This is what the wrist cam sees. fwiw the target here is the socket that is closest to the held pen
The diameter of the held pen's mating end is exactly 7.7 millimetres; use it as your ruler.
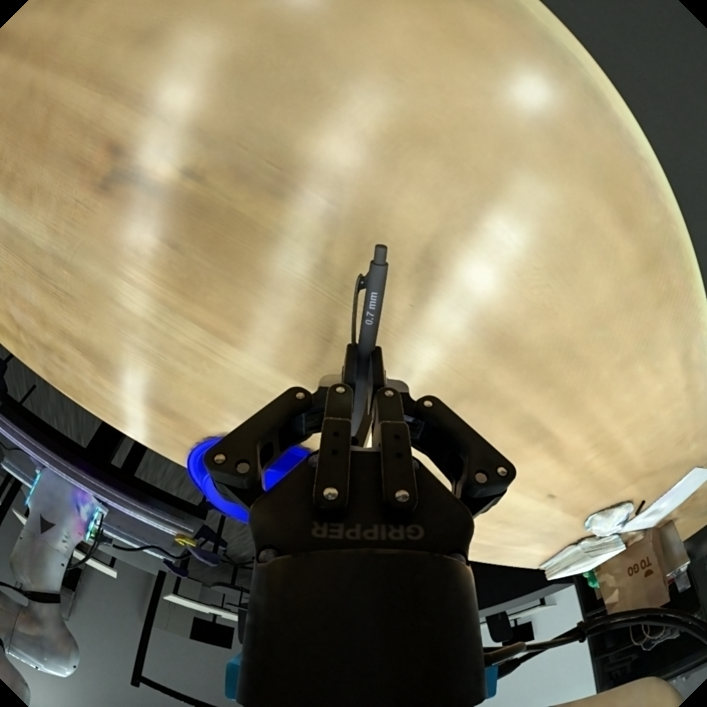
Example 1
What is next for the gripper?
It's lined up and straight, so slide it straight in.
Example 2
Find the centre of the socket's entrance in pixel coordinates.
[351, 441]
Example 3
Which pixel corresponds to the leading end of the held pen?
[352, 434]
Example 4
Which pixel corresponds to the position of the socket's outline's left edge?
[345, 440]
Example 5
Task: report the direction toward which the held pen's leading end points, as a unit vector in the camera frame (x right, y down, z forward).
[-0.09, 0.81, 0.58]
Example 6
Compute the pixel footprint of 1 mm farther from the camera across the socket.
1.0
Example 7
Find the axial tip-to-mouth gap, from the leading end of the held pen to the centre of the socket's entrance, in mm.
7.8 mm
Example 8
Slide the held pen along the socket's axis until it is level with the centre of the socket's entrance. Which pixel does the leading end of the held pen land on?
[351, 440]
